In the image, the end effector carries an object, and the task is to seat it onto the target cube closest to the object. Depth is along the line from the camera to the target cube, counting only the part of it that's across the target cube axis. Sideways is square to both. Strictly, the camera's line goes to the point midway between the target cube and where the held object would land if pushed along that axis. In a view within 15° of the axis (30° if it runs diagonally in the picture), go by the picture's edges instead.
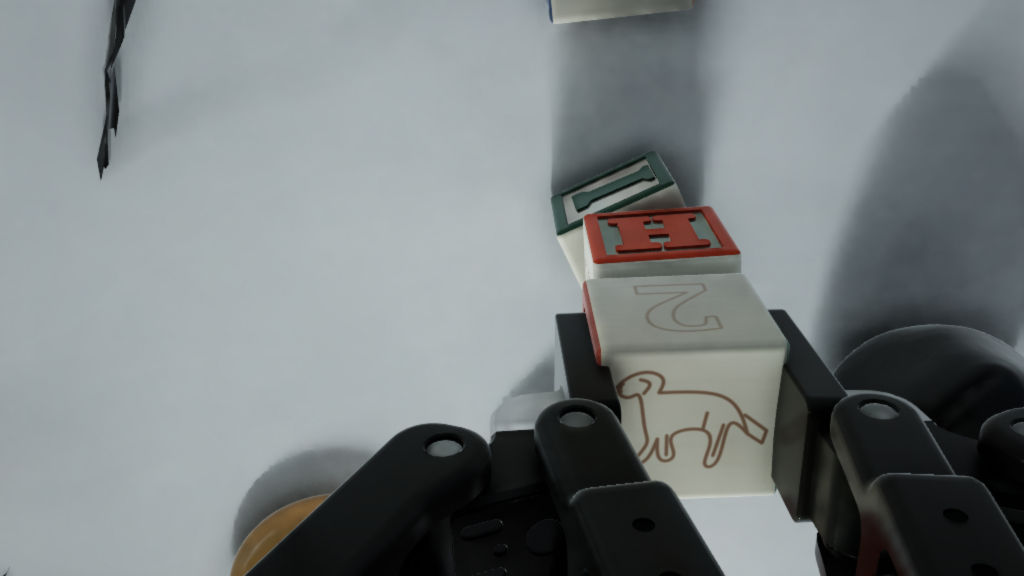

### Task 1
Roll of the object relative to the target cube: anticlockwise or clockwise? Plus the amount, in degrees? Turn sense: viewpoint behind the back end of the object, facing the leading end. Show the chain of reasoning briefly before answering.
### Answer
Across its leading end, its midline runs from (581, 347) to (740, 341)
Matched to the target cube, that would run from (582, 350) to (741, 338)
So it's rolled about 2° clockwise
So: Clockwise, 2°

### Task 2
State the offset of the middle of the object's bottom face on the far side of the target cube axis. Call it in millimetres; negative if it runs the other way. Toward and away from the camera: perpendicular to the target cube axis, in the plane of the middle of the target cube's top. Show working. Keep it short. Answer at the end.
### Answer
Leading end at (661, 344), target cube at (668, 327)
Gap along the axis ≈ 9.2 mm
Pushed straight on, it lands at (654, 324)
Its miss has a component of 7.0 px nearer to the camera
Scale that way ≈ 4.39 px/mm
Offset = 7.0 / 4.39 = 1.6 mm
So: -1.6

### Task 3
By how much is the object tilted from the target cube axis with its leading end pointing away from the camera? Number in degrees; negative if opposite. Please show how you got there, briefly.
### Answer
If it were straight, the object would be seen about 28° from end-on
It's seen about 28° from end-on
Its back end leans 28 - 28 = 0°
So: 0

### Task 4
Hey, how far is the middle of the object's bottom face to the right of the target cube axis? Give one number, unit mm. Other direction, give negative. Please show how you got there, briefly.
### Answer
Leading end at (661, 344), target cube at (668, 327)
Gap along the axis ≈ 9.2 mm
Pushed straight on, it lands at (654, 324)
Its miss has a component of 12.2 px to the left
Scale that way ≈ 4.95 px/mm
Offset = 12.2 / 4.95 = 2.5 mm
So: -2.5

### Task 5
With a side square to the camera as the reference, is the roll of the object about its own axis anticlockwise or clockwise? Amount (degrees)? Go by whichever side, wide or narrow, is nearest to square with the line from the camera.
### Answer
Clockwise, 20°

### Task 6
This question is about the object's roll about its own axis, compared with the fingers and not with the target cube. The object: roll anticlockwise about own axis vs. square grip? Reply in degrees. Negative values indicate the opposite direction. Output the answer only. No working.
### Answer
1

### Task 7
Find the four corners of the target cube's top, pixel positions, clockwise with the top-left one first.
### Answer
(592, 261), (743, 251), (739, 388), (598, 397)

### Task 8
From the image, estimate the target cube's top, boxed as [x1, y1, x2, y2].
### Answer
[592, 251, 743, 397]

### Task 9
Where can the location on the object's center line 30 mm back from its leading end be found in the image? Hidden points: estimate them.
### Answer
(691, 424)

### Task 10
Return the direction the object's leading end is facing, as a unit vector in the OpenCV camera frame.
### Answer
[-0.02, -0.38, 0.92]
